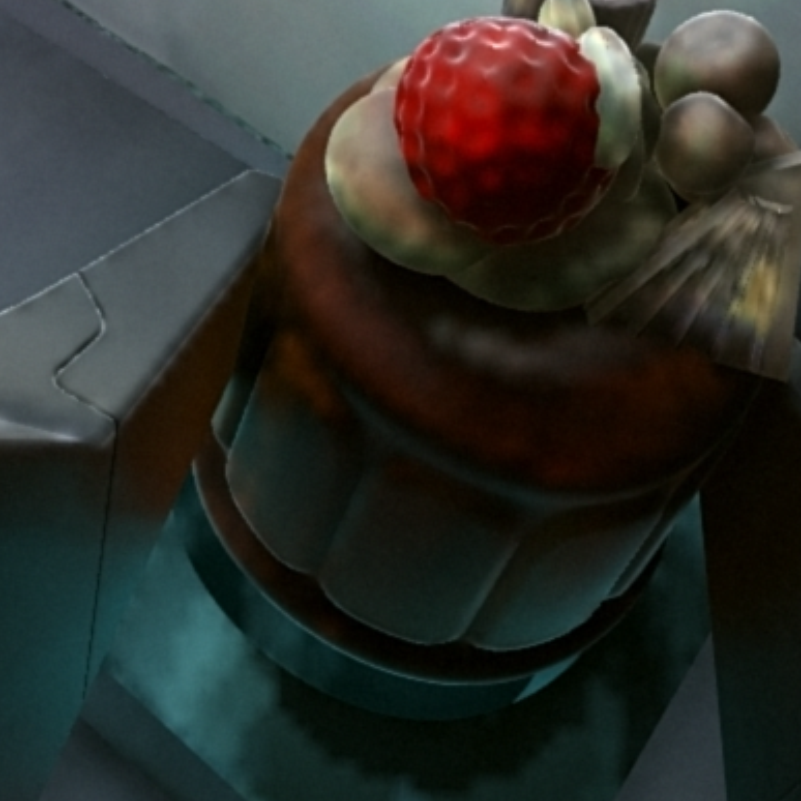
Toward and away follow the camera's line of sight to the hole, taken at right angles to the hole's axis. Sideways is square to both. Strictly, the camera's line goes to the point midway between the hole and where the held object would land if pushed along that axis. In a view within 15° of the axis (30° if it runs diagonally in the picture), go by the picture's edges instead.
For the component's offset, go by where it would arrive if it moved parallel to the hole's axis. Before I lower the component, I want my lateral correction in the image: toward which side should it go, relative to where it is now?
The left.

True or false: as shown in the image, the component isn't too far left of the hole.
True

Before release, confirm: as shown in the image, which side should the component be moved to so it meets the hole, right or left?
Left

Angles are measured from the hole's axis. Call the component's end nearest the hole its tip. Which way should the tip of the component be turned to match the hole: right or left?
Left

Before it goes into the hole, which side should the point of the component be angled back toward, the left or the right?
It should be angled back toward the left.

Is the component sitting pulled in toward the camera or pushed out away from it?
Pushed out away from the camera, 0.7 mm.

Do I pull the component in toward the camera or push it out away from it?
Pull it in toward the camera, 0.7 mm.

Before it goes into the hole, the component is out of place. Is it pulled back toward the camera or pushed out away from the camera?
Pushed out
